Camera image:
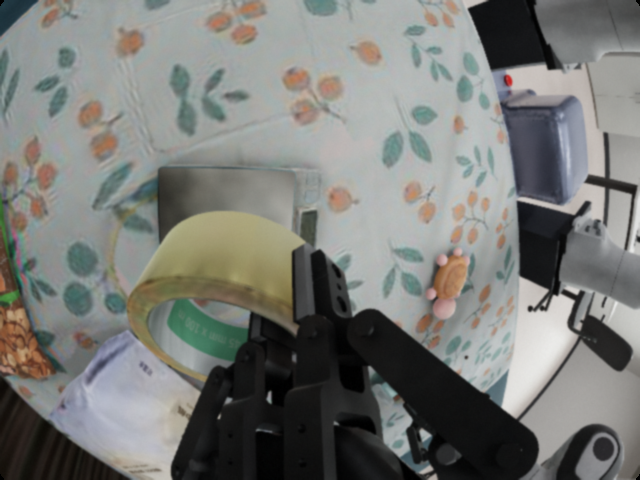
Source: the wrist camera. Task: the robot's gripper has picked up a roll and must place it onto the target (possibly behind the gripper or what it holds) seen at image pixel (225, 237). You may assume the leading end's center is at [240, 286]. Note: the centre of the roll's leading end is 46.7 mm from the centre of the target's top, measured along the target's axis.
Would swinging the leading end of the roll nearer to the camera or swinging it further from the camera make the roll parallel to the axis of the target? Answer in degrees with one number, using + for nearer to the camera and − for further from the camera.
-21.0
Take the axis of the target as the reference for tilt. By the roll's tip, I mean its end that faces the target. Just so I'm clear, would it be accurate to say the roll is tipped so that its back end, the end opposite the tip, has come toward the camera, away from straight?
No
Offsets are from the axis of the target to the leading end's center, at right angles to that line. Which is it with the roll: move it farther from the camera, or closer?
Move it closer to the camera, 16.9 mm.
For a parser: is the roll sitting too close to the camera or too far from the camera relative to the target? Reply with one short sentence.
It is too far from the camera.
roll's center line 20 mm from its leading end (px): [233, 314]
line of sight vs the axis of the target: 15.4°
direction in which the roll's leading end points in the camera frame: [-0.01, -0.60, 0.80]
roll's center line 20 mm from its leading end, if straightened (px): [243, 303]
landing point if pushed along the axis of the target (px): [235, 258]
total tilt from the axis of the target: 27.8°
